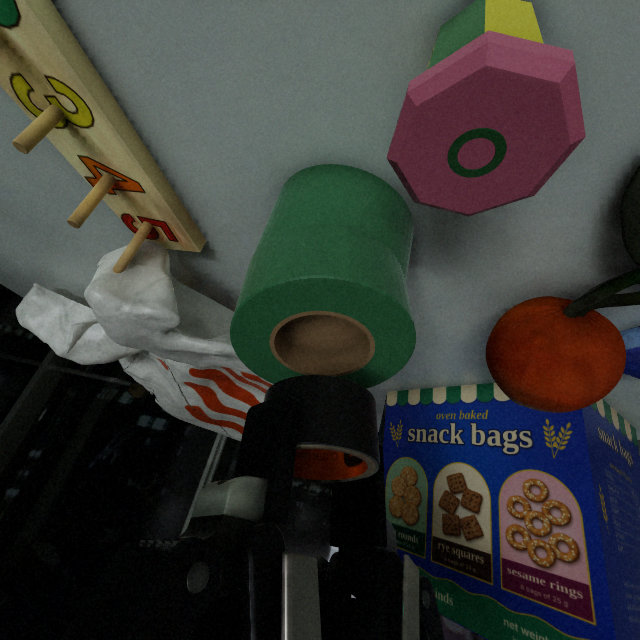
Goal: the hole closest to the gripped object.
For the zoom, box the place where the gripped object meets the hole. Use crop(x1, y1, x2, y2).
crop(230, 280, 460, 510)
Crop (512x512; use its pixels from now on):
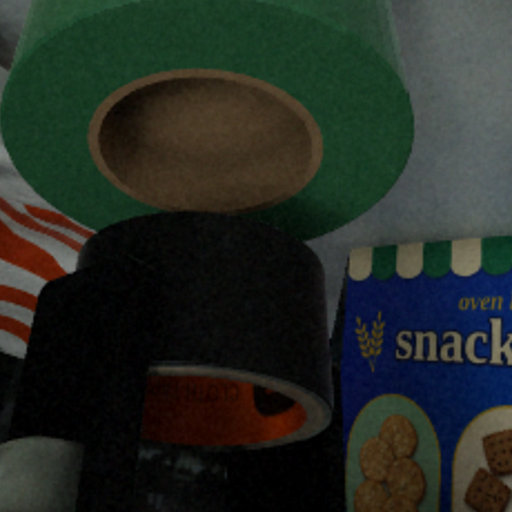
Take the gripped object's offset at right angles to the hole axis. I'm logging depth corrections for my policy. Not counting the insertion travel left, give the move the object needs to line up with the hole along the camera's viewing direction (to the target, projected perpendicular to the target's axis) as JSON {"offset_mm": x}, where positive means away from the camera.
{"offset_mm": 3.0}
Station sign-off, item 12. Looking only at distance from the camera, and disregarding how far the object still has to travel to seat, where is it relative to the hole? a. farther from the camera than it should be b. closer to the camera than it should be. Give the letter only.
b
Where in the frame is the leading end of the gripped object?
(200,273)
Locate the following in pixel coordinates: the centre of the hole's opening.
(205,151)
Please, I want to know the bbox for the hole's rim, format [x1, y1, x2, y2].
[98, 76, 312, 211]
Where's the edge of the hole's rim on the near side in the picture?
(208,75)
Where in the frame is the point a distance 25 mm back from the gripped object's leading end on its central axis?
(193,411)
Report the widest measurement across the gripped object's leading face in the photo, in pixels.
247 px
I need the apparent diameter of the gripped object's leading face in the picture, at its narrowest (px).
113 px
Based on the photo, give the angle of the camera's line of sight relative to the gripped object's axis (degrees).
64 deg
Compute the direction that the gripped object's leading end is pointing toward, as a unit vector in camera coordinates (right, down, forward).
[0.05, -0.76, 0.65]
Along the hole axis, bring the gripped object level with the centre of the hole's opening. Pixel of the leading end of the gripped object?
(206,142)
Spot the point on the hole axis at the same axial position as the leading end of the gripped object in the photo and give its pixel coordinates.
(199,280)
